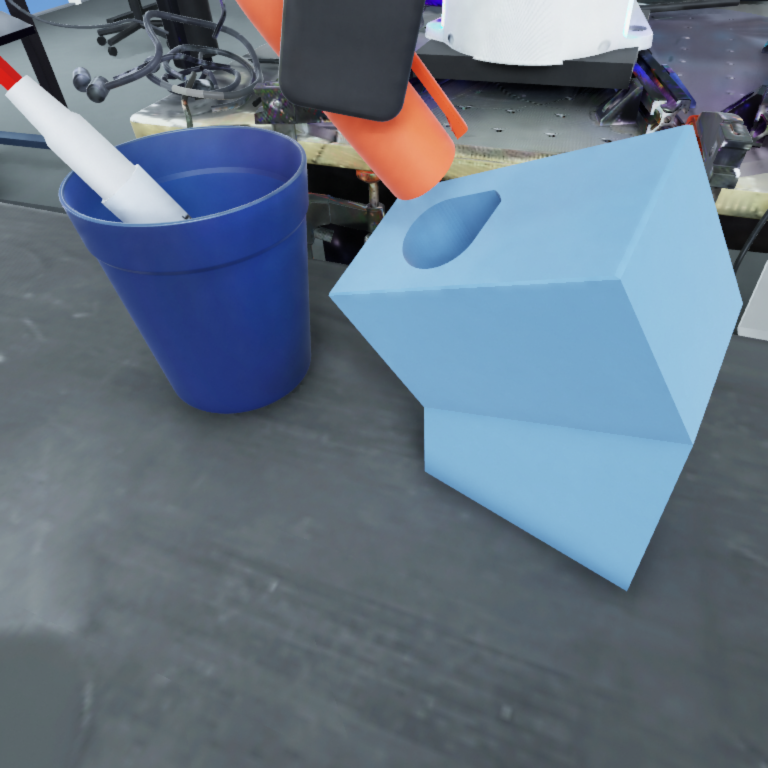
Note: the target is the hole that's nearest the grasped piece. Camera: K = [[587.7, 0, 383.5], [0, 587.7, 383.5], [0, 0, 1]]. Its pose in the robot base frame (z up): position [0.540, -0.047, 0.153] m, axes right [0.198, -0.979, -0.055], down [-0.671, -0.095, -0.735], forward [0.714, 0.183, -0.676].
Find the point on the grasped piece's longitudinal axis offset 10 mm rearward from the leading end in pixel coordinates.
[397, 129]

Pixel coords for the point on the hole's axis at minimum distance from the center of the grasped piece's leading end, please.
[413, 179]

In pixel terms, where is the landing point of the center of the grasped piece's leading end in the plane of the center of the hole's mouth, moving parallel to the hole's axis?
[457, 215]

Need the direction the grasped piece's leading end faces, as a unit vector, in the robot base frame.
[0.16, -0.58, -0.80]

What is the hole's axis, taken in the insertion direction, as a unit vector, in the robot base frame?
[0.11, -0.49, -0.87]

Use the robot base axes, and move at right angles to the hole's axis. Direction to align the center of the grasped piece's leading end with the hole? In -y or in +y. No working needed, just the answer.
+y

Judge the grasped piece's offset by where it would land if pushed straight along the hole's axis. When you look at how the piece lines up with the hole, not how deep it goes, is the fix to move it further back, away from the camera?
No

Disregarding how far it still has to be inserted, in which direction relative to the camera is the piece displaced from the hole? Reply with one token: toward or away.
away

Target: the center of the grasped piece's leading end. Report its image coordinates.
[426, 165]

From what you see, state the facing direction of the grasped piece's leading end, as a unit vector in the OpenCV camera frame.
[0.64, 0.54, 0.55]

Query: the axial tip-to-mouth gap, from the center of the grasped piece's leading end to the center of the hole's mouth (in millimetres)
13.9

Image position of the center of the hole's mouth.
[444, 228]

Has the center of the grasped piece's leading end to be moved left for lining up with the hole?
Yes

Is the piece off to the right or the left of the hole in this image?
The right
